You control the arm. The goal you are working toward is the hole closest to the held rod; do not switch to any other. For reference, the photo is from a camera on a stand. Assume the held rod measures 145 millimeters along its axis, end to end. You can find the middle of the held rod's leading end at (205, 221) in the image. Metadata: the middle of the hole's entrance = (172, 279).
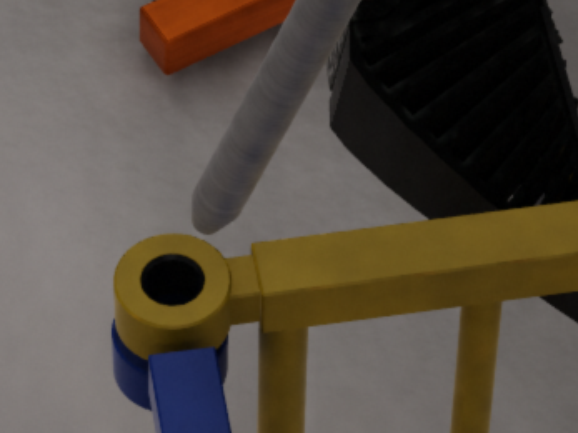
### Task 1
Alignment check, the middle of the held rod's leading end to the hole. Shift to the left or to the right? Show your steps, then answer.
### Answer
Lower end at (205, 221), hole at (172, 279)
Gap along the axis ≈ 13.5 mm
Pushed straight in, it lands at (205, 289)
Its miss has a component of 33.1 px to the right
Scale that way ≈ 8.47 px/mm
Offset = 33.1 / 8.47 = 3.9 mm
So: left

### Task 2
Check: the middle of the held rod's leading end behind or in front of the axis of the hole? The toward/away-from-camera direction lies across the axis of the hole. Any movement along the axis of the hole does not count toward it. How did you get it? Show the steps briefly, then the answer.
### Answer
Lower end at (205, 221), hole at (172, 279)
Gap along the axis ≈ 13.5 mm
Pushed straight in, it lands at (205, 289)
Its miss has a component of 10.5 px toward the viewer
Scale that way ≈ 6.88 px/mm
Offset = 10.5 / 6.88 = 1.5 mm
So: in front

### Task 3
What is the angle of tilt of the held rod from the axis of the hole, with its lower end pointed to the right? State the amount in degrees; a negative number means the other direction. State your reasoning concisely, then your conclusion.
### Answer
Lower end at (205, 221)
30 mm back along its center line: (278, 90)
If it were straight, that would be at (205, 58)
The difference has a component of 72.0 px to the right
At about 9.15 px/mm, that's 72.0 / 9.15 = 7.9 mm
Its top leans asin(7.9 / 30) = 15° that way, so its lower end points to the left
So: -15

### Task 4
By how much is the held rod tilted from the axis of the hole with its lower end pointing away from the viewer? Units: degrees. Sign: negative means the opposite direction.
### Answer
7
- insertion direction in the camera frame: [-0.02, 0.57, 0.82]
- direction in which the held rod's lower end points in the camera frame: [-0.28, 0.45, 0.85]
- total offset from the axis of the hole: 4.2 mm
